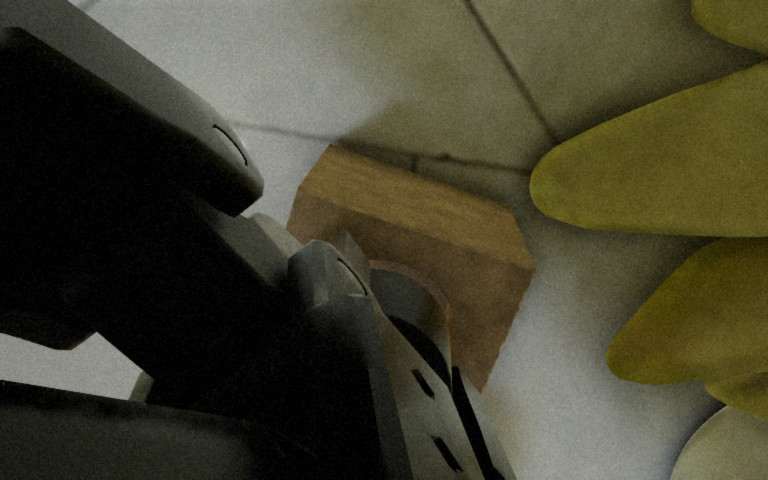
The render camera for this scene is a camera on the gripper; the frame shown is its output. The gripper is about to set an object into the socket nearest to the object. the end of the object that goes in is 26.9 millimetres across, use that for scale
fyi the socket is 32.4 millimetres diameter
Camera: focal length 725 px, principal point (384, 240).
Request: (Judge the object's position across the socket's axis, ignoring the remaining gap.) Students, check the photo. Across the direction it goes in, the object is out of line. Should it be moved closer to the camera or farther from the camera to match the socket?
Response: Farther
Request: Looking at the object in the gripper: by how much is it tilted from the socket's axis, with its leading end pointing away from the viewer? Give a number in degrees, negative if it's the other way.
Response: 4.1
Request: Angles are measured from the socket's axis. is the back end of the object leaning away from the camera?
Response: no
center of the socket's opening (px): (377, 333)
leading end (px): (374, 338)
